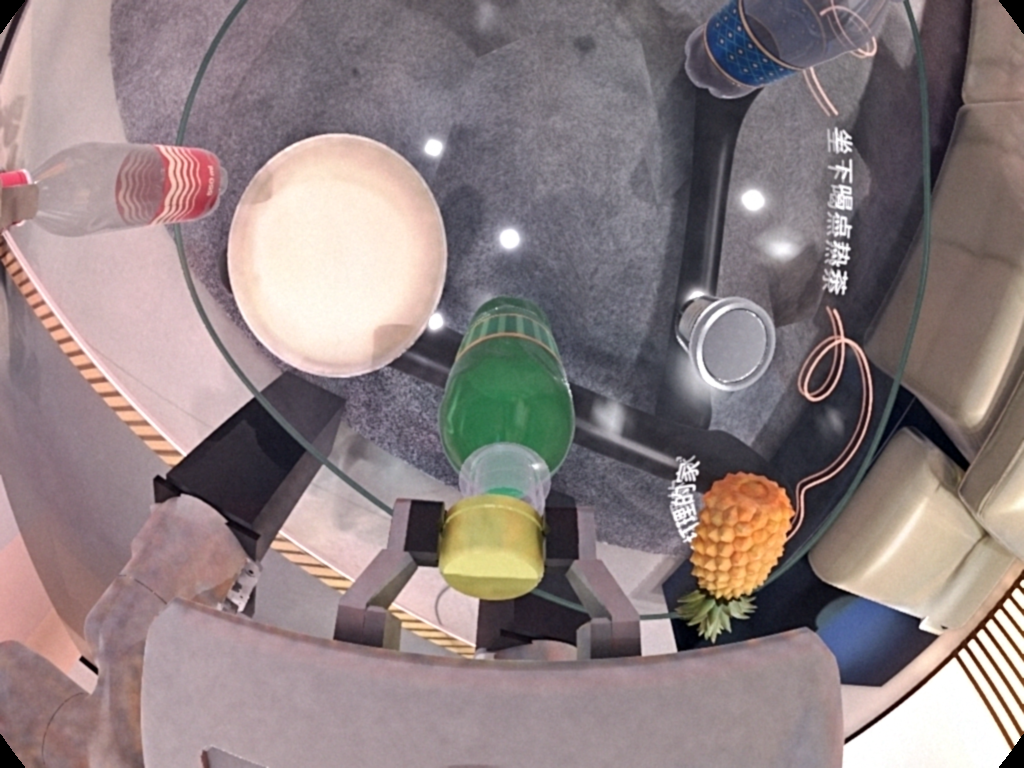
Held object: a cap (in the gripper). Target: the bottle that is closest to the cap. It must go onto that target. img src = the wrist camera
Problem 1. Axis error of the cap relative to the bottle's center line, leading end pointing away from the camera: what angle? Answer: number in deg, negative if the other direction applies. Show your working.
If it were straight, the cap would be seen about 42° from end-on
It's seen about 53° from end-on
Its rear end leans 53 - 42 = 11° farther from the camera, so its leading end points closer to the camera
=> -11
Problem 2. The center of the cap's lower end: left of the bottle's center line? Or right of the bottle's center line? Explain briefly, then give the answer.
Leading end at [493, 526], bottle at [503, 513]
Gap along the axis ≈ 6.2 mm
Pushed straight on, it lands at [494, 514]
Its miss has a component of 9.6 px left
Scale that way ≈ 3.07 px/mm
Offset = 9.6 / 3.07 = 3.1 mm
=> Left
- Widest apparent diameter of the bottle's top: 78 px
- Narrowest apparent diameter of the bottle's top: 59 px
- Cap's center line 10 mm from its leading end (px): [492, 552]
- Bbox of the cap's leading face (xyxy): [444, 494, 542, 553]
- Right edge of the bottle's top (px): [543, 515]
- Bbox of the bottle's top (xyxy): [465, 482, 542, 541]
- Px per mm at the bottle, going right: 3.1
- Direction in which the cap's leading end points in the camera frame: [0.02, -0.56, 0.83]
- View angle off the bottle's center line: 40°
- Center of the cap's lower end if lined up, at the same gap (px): [503, 526]
